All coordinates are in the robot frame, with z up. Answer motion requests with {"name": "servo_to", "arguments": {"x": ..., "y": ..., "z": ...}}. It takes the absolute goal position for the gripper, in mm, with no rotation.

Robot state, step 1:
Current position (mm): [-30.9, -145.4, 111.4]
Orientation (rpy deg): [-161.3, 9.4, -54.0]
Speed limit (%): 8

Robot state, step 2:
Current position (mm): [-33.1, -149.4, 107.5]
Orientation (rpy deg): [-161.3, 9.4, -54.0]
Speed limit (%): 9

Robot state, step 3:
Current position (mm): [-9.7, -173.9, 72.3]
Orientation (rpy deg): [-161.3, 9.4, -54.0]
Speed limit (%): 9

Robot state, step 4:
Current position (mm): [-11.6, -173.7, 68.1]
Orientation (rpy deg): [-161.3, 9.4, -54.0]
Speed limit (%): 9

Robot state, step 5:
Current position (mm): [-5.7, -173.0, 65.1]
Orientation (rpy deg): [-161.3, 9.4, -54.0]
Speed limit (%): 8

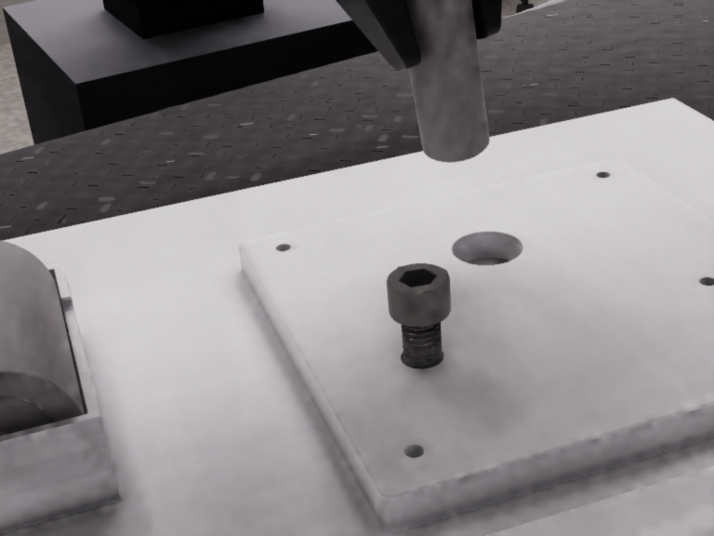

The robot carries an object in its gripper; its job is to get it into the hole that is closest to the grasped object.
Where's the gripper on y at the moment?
-173.0

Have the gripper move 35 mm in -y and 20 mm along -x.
{"name": "servo_to", "arguments": {"x": -25.7, "y": -208.0, "z": 65.1}}

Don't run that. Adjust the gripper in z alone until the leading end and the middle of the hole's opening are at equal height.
{"name": "servo_to", "arguments": {"x": -5.7, "y": -173.0, "z": 39.8}}
